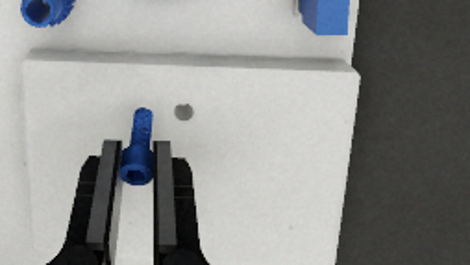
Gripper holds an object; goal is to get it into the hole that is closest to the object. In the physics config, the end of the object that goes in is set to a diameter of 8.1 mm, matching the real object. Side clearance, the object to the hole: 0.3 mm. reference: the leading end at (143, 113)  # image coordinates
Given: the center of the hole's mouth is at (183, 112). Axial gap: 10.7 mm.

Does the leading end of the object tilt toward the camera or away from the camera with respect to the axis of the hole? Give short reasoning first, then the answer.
If it were straight, the object would be seen about 32° from end-on
It's seen about 49° from end-on
Its rear end leans 49 - 32 = 17° away from the camera, so its leading end points toward the camera
=> Toward
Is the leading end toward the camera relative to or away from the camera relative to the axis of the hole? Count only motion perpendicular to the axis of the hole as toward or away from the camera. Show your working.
Leading end at (143, 113), hole at (183, 112)
Gap along the axis ≈ 10.7 mm
Pushed straight in, it lands at (145, 100)
Its miss has a component of 10.2 px toward the camera
Scale that way ≈ 2.0 px/mm
Offset = 10.2 / 2.0 = 5.1 mm
=> Toward
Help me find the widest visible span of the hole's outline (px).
20 px
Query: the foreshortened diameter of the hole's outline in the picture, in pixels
18 px
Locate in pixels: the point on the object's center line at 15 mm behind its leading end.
(140, 143)
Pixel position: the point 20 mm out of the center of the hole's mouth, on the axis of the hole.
(185, 139)
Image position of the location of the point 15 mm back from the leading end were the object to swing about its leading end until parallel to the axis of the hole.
(141, 134)
